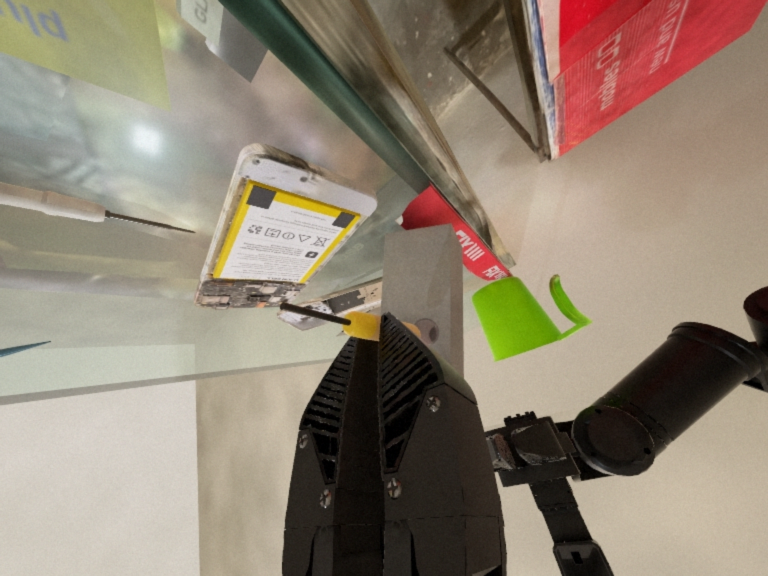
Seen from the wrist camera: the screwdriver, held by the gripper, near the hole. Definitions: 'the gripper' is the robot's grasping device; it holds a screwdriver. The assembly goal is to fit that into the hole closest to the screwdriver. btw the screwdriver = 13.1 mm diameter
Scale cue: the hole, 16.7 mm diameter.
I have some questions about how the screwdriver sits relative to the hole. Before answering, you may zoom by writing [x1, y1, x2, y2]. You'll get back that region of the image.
[370, 290, 470, 390]
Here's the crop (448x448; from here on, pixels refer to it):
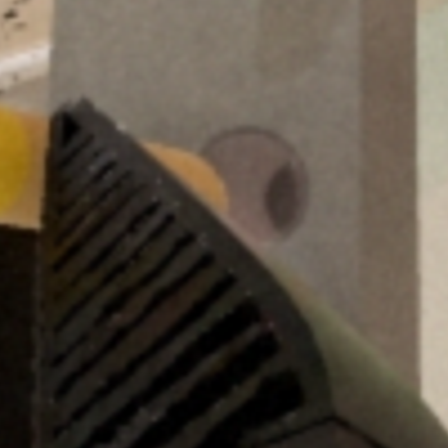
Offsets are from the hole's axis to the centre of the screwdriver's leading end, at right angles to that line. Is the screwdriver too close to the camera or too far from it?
Too far
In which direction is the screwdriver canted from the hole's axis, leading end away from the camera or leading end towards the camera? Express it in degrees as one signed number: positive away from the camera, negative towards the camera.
-8
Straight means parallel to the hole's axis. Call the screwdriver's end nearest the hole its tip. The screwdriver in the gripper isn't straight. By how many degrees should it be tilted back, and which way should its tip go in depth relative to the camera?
8°, tip away from the camera
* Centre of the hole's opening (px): (247, 188)
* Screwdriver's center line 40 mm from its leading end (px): (34, 171)
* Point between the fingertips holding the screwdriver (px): (41, 137)
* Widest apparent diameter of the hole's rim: 111 px
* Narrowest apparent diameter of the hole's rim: 107 px
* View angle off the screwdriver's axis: 27 degrees
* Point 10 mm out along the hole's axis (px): (226, 184)
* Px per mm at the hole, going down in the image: 6.7
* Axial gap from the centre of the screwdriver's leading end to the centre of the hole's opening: 12.2 mm
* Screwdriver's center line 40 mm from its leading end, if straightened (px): (73, 183)
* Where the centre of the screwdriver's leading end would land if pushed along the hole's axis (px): (222, 206)
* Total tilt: 8 degrees
